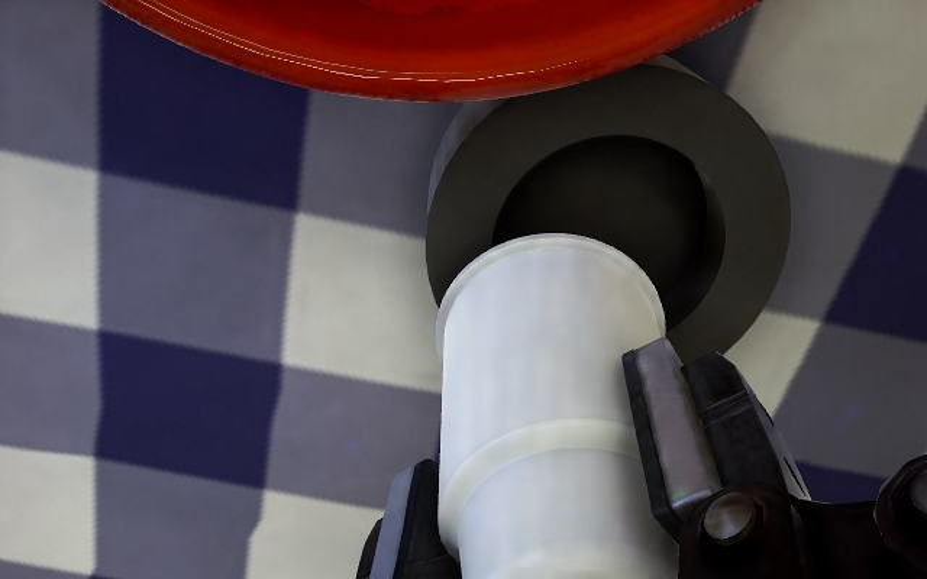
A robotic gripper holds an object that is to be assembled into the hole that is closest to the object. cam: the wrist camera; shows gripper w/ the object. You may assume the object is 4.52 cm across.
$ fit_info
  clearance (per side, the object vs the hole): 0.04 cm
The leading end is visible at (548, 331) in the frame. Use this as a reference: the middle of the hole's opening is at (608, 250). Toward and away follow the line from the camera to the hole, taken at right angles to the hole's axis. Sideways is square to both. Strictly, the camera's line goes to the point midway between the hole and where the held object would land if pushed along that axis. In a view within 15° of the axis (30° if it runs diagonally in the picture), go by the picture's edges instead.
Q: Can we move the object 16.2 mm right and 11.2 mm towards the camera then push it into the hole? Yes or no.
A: No. Swing the object's tail end 4 deg right and 4 deg towards the camera, pivoting on its leading end. Then make that move, and guide it straight in.
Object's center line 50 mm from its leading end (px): (572, 519)
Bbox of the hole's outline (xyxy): [491, 134, 724, 351]
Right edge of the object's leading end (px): (659, 299)
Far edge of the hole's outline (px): (638, 345)
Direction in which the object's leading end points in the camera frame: [0.02, -0.50, 0.86]
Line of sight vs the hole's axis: 25 deg
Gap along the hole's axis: 3.7 mm
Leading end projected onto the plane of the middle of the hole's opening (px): (546, 323)
